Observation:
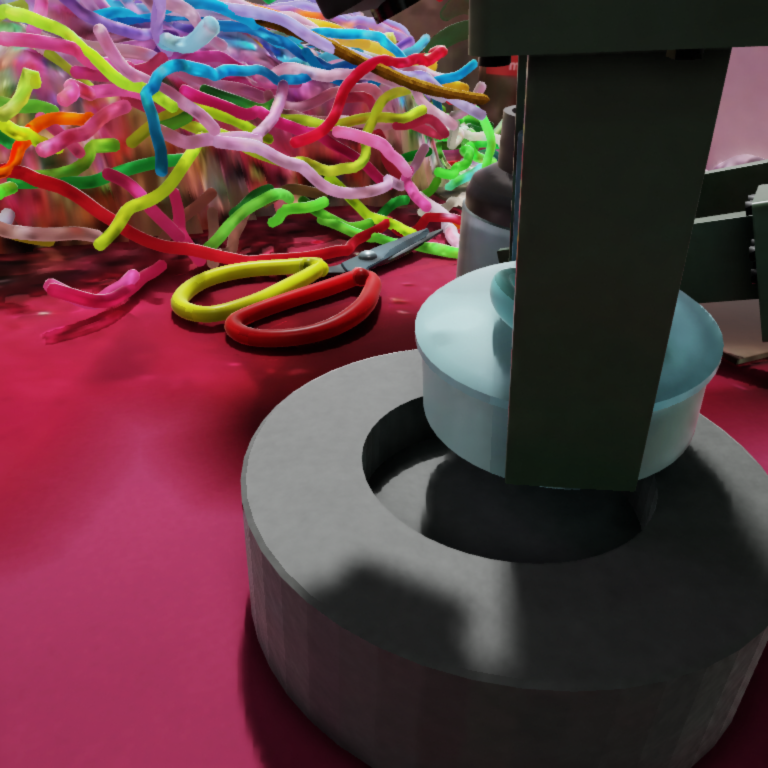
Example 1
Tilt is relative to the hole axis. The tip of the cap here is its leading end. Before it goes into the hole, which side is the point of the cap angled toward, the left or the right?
It's angled toward the right.

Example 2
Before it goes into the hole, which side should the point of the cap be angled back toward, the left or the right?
It should be angled back toward the left.

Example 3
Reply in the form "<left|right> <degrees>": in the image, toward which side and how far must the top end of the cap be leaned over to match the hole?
right 3.4

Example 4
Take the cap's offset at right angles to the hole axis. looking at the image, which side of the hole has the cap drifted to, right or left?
right

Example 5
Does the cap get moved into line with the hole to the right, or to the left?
left

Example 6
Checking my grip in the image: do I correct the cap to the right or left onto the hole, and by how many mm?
Left, 8.8 mm

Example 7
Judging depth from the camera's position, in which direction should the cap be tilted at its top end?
Away from the camera's position

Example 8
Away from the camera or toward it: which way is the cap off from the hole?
away
